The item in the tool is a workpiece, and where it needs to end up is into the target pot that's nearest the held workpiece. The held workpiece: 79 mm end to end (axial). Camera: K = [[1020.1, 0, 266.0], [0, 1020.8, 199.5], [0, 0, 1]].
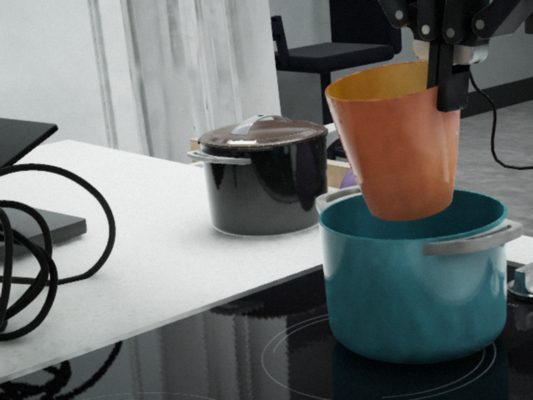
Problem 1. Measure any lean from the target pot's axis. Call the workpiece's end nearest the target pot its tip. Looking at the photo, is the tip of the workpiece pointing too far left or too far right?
It's pointing too far right.
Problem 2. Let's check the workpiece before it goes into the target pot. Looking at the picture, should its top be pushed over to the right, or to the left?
Right
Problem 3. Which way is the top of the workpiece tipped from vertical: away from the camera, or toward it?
toward
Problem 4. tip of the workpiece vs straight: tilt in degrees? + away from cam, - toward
+6°
